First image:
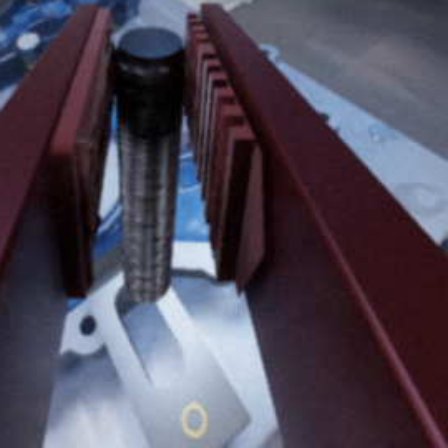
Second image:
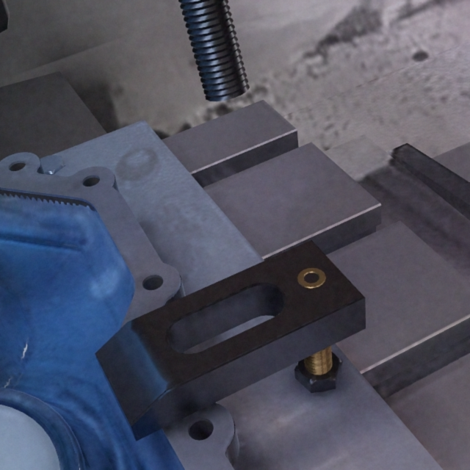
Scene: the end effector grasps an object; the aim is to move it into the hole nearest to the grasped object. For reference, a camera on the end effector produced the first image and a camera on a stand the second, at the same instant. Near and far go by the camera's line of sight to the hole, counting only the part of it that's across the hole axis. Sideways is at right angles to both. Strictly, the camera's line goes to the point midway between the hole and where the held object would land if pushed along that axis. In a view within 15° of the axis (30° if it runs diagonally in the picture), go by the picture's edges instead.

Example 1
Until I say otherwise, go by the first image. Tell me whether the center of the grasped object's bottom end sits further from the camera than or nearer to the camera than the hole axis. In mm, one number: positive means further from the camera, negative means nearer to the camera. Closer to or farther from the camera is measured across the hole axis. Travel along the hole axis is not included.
-17.4
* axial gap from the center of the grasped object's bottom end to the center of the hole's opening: 89.8 mm

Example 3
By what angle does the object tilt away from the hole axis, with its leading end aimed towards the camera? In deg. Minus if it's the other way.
+1.0
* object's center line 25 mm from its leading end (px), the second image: (207, 16)
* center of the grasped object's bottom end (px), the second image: (227, 91)
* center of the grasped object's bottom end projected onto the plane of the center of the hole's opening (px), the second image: (257, 285)
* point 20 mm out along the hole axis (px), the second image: (220, 280)

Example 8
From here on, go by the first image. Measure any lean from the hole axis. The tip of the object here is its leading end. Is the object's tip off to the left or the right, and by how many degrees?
The left, 13.3°

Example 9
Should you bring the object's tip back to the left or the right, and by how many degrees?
The right, 13.3°
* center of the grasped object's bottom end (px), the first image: (147, 277)
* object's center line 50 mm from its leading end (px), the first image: (148, 165)
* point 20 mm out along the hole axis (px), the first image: (139, 316)
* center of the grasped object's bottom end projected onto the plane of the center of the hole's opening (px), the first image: (182, 354)
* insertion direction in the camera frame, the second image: [0.13, 0.74, 0.66]
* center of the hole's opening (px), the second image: (227, 316)
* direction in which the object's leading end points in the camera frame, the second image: [0.24, 0.84, 0.49]
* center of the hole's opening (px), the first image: (147, 330)

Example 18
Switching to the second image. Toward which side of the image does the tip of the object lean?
Right

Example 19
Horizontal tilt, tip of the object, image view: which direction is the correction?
Left
